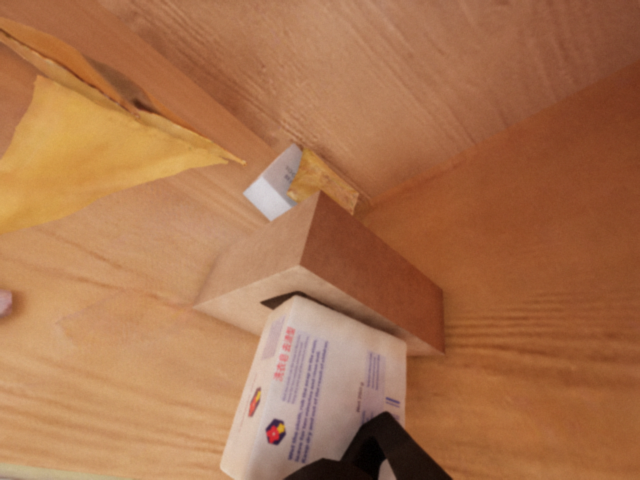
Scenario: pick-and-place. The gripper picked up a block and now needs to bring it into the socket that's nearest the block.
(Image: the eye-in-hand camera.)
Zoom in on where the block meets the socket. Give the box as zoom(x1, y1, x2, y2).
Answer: zoom(220, 150, 550, 480)
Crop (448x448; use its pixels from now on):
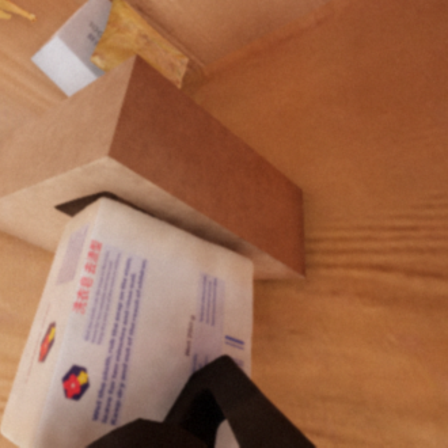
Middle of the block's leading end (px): [158, 237]
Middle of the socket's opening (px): [143, 233]
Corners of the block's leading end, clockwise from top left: [66, 218], [102, 192], [253, 256], [198, 270]
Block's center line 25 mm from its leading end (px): [147, 301]
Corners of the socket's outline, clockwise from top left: [50, 206], [108, 189], [232, 259], [167, 263]
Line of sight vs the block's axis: 70 degrees
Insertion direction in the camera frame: [0.20, -0.81, 0.55]
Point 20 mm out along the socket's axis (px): [134, 281]
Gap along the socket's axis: 0.29 cm
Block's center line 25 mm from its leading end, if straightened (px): [146, 301]
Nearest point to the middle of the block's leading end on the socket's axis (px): [142, 240]
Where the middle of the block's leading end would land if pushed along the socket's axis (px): [159, 230]
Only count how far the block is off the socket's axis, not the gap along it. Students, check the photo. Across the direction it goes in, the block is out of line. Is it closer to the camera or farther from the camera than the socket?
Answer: Closer
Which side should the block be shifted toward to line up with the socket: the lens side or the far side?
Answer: the far side
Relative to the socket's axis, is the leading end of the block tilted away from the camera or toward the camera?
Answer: Away
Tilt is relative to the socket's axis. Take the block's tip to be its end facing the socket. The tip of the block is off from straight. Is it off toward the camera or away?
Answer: away
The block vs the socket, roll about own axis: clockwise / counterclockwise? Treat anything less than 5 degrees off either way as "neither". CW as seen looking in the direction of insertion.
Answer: Counterclockwise
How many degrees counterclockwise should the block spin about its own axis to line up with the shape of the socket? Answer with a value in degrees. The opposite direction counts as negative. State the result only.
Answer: -13
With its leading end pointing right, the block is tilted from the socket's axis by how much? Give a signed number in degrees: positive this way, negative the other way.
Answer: -1
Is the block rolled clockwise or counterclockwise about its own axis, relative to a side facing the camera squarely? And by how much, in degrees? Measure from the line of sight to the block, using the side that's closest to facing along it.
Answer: Clockwise, 29 degrees
